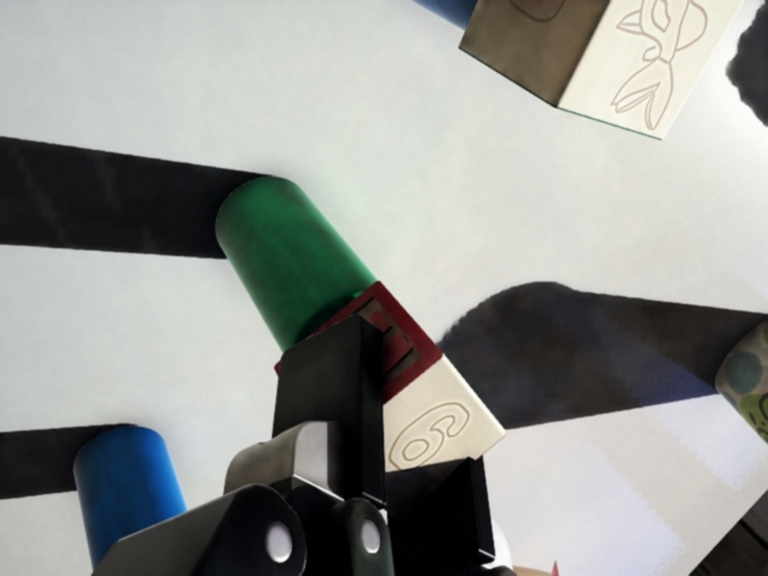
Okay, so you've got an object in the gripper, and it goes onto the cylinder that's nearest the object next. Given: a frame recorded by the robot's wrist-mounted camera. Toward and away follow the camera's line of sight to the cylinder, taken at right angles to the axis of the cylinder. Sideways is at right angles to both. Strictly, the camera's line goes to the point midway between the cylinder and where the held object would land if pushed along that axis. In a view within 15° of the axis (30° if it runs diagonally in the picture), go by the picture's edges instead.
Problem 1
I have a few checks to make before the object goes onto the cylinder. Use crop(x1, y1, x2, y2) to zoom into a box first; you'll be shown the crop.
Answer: crop(230, 230, 470, 470)
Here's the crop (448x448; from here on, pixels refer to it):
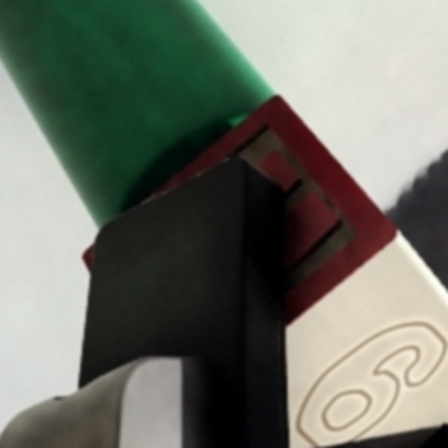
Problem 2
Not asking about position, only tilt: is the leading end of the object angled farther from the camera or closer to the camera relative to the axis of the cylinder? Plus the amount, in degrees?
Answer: 7.3 deg farther
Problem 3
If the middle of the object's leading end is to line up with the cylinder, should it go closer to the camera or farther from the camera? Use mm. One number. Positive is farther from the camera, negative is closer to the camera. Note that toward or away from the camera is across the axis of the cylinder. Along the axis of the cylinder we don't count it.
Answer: -0.5
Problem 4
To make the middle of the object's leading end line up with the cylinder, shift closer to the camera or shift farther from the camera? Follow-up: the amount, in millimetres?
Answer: 0.5 mm closer
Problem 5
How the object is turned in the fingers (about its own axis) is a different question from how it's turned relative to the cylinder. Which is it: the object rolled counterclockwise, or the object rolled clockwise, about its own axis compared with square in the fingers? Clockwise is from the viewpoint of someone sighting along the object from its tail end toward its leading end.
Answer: Clockwise
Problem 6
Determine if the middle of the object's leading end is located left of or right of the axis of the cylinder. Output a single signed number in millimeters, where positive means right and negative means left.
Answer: 0.1
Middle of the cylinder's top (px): x=222, y=209
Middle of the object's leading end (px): x=245, y=242
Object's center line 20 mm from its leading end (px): x=313, y=342
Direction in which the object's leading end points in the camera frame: [-0.40, -0.47, 0.78]
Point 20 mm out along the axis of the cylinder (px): x=294, y=316
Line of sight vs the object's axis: 42.0 deg
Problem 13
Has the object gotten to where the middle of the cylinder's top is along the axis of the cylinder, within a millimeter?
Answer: No
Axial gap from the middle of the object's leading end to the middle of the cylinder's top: 6.2 mm
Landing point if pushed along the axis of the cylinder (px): x=224, y=211
